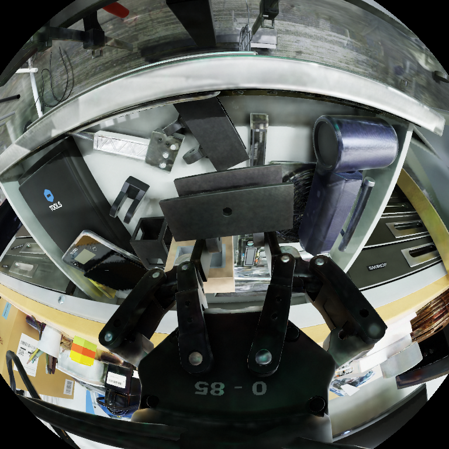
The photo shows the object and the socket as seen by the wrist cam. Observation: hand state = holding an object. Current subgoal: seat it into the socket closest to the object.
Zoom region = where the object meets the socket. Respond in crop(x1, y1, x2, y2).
crop(150, 140, 380, 370)
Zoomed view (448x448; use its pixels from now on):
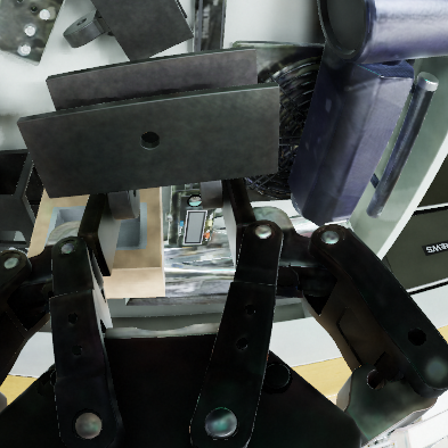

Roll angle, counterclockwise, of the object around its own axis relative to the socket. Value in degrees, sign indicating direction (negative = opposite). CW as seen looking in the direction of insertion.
-1.4

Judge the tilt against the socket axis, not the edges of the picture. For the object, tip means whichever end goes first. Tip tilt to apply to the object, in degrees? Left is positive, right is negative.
+4.1°

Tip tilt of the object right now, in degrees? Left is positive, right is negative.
-4.1°

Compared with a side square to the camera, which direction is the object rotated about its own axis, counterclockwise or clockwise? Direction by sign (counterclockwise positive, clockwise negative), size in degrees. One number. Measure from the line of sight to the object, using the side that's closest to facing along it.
-6.8

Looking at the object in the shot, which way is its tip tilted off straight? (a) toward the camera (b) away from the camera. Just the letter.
a

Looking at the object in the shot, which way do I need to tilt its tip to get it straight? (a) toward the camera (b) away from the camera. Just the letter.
b

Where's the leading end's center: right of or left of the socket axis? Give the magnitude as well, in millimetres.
Right, 34.1 mm

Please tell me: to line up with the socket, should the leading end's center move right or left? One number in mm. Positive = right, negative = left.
-34.1

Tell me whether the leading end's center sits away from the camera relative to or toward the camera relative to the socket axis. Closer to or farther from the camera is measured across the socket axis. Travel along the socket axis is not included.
Toward

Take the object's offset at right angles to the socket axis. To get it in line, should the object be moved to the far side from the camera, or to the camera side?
To the far side from the camera, 20.3 mm.
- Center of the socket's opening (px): (96, 227)
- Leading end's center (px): (170, 206)
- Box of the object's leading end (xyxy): [120, 193, 222, 221]
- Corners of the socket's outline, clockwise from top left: (58, 209), (140, 205), (140, 246), (49, 249)
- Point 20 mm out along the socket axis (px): (87, 200)
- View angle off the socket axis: 39.7 degrees
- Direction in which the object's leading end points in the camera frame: [0.18, 0.77, 0.61]
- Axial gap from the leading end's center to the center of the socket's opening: 28.2 mm
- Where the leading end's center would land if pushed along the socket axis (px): (173, 246)
